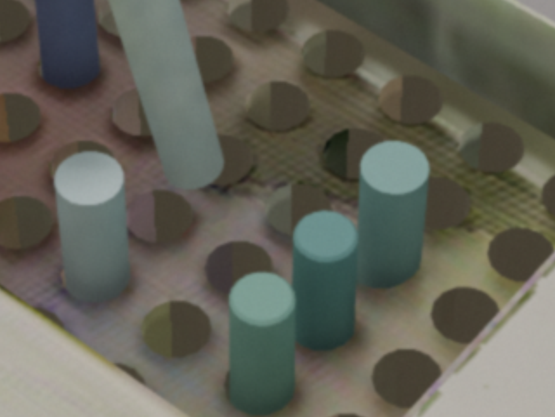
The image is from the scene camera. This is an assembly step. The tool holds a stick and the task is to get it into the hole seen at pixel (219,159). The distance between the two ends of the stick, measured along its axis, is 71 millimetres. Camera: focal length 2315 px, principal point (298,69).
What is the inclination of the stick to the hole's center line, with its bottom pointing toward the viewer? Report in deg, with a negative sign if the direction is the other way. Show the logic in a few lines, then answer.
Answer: If it were straight, the stick would be seen about 40° from end-on
It's seen about 42° from end-on
Its top leans 42 - 40 = 2° away from the viewer, so its bottom points toward the viewer
So: 2
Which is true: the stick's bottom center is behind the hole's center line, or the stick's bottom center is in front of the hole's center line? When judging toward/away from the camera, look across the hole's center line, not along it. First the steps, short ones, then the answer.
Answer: Bottom at (195,168), hole at (219,159)
Gap along the axis ≈ 7.0 mm
Pushed straight in, it lands at (196,202)
Its miss has a component of 42.0 px toward the viewer
Scale that way ≈ 5.82 px/mm
Offset = 42.0 / 5.82 = 7.2 mm
So: In front
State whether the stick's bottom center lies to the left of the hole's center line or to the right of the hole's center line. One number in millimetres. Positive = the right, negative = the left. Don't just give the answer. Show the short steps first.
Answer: Bottom at (195,168), hole at (219,159)
Gap along the axis ≈ 7.0 mm
Pushed straight in, it lands at (196,202)
Its miss has a component of 24.9 px to the left
Scale that way ≈ 7.5 px/mm
Offset = 24.9 / 7.5 = 3.3 mm
So: -3.3
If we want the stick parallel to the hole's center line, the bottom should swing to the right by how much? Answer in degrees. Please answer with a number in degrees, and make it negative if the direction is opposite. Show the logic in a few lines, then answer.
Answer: Bottom at (195,168)
20 mm back along its center line: (163,64)
If it were straight, that would be at (191,65)
The difference has a component of 28.0 px to the left
At about 8.08 px/mm, that's 28.0 / 8.08 = 3.5 mm
Its top leans asin(3.5 / 20) = 10° that way, so its bottom points to the right
So: -10
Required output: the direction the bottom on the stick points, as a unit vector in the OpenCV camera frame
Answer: [0.16, 0.68, 0.72]
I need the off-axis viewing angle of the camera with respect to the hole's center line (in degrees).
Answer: 40
